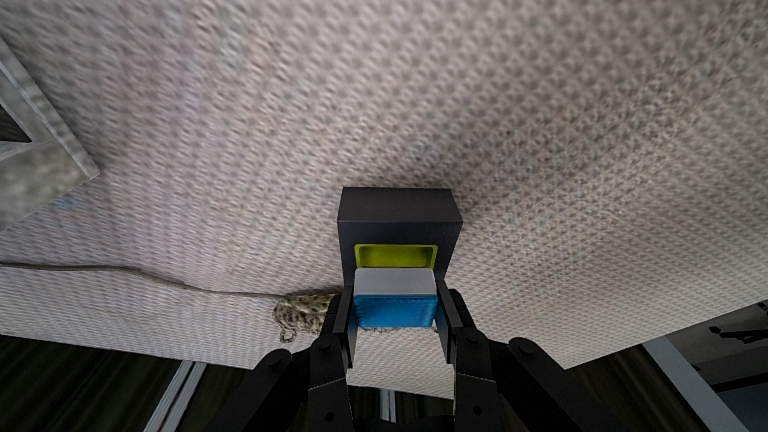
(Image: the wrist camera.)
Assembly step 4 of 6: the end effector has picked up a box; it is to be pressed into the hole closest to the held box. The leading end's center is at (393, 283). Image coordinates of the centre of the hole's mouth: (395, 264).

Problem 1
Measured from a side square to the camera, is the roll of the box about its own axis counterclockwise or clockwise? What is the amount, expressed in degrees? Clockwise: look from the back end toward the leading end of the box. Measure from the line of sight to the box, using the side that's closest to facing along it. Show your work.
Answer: Across its leading end, its midline runs from (357, 283) to (430, 283)
Square to the camera, that would run from (357, 285) to (430, 281)
So it's rolled about 5° clockwise
So: 5° clockwise
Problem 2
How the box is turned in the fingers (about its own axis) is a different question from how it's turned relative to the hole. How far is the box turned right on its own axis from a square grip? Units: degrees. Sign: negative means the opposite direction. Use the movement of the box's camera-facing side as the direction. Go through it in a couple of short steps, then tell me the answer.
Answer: Across its leading end, its midline runs from (357, 283) to (430, 283)
Square in the fingers, that would run from (357, 285) to (430, 281)
So it's rolled about 5° right
So: 5
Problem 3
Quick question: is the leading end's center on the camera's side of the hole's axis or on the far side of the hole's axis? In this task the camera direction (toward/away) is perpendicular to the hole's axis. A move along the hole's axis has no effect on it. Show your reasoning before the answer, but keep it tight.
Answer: Leading end at (393, 283), hole at (395, 264)
Gap along the axis ≈ 16.4 mm
Pushed straight in, it lands at (392, 261)
Its miss has a component of 2.8 px towards the camera
Scale that way ≈ 0.95 px/mm
Offset = 2.8 / 0.95 = 2.9 mm
So: camera's side
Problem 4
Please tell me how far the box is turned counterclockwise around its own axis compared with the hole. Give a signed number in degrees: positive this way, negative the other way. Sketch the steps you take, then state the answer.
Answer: Across its leading end, its midline runs from (357, 283) to (430, 283)
Matched to the hole, that would run from (357, 283) to (430, 283)
So it's rolled about 0°
So: 0
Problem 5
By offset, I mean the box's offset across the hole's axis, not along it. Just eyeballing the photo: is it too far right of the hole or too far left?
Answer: It's too far left.
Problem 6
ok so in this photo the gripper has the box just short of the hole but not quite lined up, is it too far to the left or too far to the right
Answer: too far to the left
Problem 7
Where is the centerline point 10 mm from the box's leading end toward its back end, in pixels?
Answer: (394, 298)
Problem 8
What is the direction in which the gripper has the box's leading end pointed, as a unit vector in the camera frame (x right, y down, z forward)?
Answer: [-0.02, -0.65, 0.76]
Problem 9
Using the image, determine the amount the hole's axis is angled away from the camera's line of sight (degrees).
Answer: 52
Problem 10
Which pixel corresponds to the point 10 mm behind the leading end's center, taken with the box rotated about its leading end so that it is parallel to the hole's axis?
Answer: (394, 298)
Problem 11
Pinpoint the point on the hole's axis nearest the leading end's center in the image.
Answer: (397, 285)
